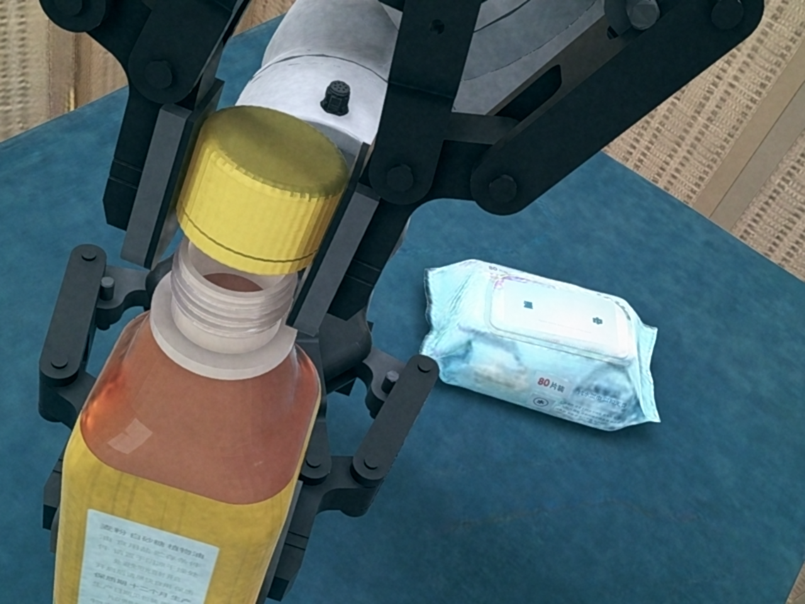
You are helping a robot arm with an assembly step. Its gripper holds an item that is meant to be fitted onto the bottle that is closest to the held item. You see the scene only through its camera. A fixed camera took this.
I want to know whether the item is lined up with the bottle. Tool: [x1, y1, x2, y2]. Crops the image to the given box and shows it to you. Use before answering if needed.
[100, 80, 320, 300]
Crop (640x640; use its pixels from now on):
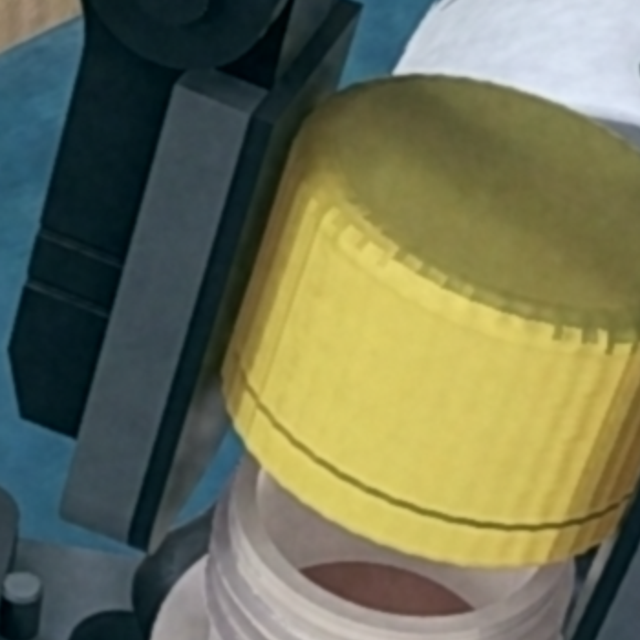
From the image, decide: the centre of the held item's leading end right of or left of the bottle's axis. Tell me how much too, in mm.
0.6 mm right
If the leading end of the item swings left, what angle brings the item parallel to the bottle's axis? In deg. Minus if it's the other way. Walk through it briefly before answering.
Leading end at (431, 430)
20 mm back along its center line: (515, 206)
If it were straight, that would be at (478, 221)
The difference has a component of 32.7 px right
At about 14.94 px/mm, that's 32.7 / 14.94 = 2.2 mm
Its rear end leans asin(2.2 / 20) = 6° that way, so its leading end points left
Answer: -6
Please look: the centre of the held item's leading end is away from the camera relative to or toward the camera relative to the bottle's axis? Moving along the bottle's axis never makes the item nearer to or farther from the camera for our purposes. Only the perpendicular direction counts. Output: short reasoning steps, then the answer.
Leading end at (431, 430), bottle at (405, 506)
Gap along the axis ≈ 6.4 mm
Pushed straight on, it lands at (417, 491)
Its miss has a component of 17.0 px away from the camera
Scale that way ≈ 9.57 px/mm
Offset = 17.0 / 9.57 = 1.8 mm
Answer: away
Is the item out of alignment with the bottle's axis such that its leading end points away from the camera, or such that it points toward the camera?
toward
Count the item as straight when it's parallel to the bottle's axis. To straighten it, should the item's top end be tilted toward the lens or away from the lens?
Toward the lens, 8 degrees.
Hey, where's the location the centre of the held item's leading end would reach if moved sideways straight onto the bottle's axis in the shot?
(419, 445)
